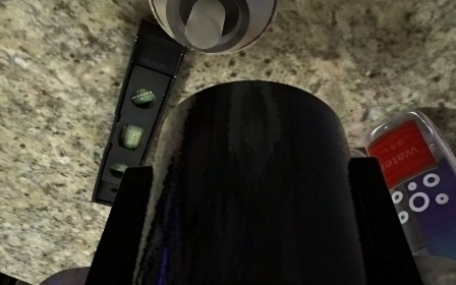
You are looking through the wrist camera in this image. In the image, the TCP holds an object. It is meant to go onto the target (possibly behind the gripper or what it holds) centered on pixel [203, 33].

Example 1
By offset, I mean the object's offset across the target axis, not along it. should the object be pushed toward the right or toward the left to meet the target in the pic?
toward the left
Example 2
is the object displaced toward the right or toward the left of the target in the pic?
toward the right
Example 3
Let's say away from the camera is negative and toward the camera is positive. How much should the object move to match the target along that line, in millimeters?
+16.9 mm
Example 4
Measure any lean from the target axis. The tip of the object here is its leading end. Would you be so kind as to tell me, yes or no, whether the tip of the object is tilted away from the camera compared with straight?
No
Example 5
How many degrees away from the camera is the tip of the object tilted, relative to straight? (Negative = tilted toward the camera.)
-5.7°
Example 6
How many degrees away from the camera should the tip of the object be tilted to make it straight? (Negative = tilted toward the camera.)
5.7°
